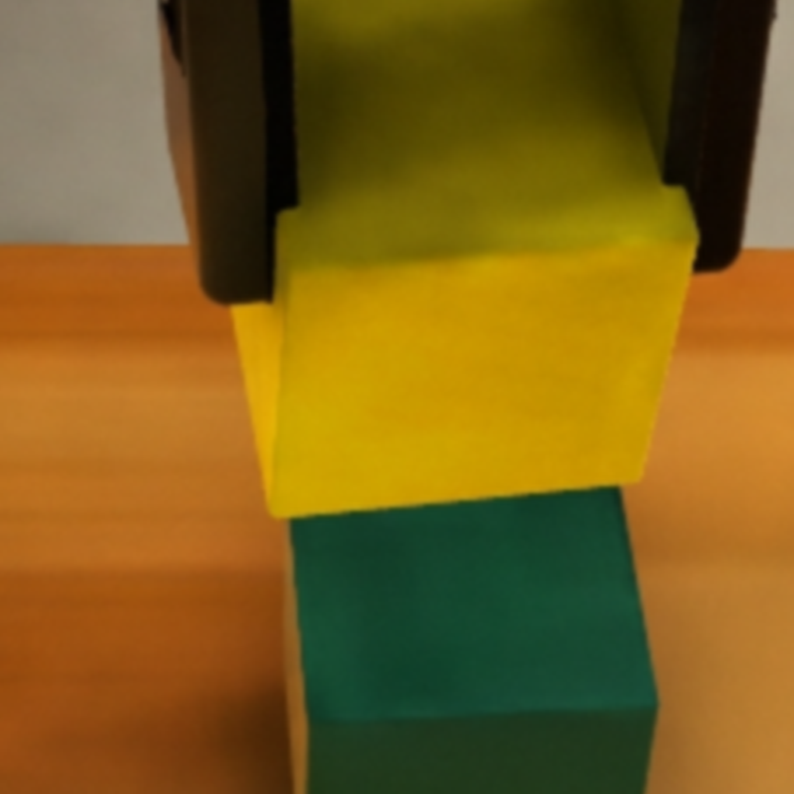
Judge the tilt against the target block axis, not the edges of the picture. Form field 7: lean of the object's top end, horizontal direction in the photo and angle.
Right, 3.1°

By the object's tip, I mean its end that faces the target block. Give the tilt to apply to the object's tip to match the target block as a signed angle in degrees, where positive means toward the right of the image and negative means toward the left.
+3.1°

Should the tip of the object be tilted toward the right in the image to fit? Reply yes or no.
yes

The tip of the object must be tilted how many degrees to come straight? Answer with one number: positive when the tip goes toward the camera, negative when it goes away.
+5.8°

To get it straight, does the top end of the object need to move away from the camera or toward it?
Away

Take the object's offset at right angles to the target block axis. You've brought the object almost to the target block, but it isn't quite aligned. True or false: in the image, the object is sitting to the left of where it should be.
True

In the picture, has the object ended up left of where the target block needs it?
Yes

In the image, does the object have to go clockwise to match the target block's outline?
Yes.

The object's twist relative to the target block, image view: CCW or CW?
CCW

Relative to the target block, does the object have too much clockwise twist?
No.
